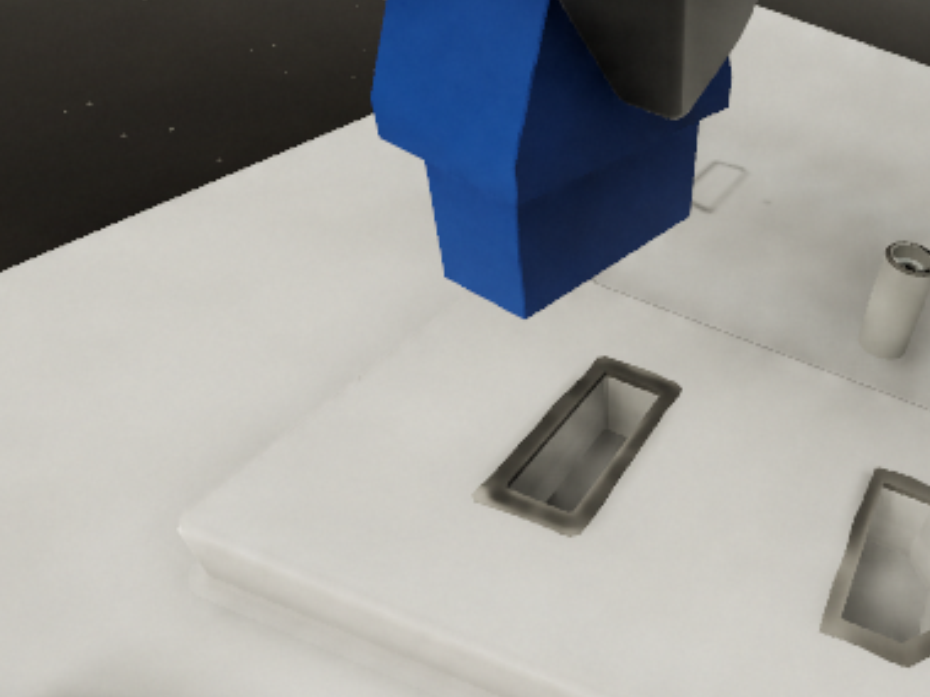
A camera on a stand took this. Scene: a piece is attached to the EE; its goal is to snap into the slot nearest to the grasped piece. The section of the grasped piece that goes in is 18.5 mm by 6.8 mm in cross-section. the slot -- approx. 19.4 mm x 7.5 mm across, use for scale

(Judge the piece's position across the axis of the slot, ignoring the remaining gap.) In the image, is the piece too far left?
Yes
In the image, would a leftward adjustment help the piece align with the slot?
No
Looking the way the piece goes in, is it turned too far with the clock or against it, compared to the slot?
With it
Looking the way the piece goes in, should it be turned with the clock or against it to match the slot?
Against it
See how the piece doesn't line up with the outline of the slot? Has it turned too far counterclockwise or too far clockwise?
clockwise
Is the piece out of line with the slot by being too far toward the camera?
Yes
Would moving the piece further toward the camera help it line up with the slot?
No
